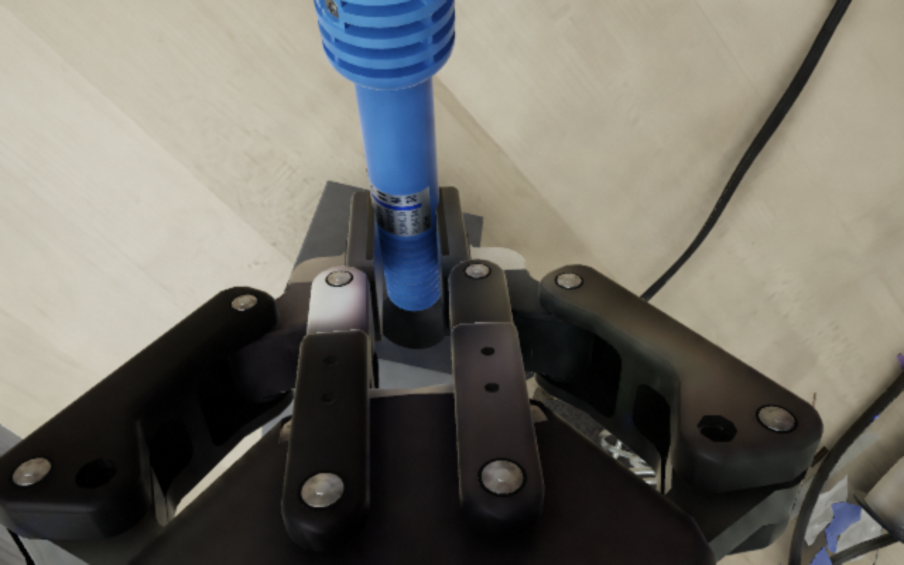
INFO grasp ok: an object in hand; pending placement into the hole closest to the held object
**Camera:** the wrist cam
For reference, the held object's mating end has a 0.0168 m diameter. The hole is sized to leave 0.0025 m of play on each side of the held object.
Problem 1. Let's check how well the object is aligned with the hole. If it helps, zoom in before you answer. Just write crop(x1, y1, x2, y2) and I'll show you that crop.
crop(260, 100, 590, 430)
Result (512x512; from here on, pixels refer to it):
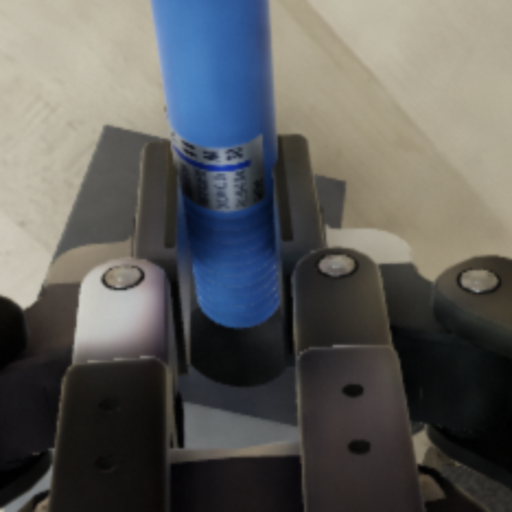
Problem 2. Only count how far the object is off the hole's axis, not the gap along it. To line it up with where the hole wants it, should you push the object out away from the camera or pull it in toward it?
Pull in
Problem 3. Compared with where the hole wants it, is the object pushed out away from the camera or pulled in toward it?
Pushed out
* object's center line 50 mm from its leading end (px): x=222, y=118
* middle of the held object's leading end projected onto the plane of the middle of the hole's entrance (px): x=235, y=311
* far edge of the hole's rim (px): x=246, y=302
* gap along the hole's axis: 5.6 mm
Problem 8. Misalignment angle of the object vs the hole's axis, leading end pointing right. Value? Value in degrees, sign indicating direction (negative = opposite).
11
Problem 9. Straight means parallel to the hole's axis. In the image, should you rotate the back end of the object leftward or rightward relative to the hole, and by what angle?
Rightward, 11°
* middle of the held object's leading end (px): x=240, y=291
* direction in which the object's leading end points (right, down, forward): [0.01, 0.54, 0.84]
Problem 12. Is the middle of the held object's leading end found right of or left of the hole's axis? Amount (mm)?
left, 1.7 mm
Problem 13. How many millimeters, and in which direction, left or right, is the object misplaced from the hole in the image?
1.7 mm, left
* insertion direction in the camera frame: [-0.21, 0.69, 0.69]
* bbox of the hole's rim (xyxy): [179, 300, 292, 387]
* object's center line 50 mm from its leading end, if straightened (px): x=294, y=77
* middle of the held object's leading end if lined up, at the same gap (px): x=241, y=322
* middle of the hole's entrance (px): x=236, y=342
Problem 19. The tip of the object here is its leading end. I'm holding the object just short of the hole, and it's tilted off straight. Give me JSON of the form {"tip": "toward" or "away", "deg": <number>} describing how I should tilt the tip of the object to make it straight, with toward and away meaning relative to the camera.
{"tip": "toward", "deg": 14}
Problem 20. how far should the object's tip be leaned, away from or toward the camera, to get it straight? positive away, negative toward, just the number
-14°
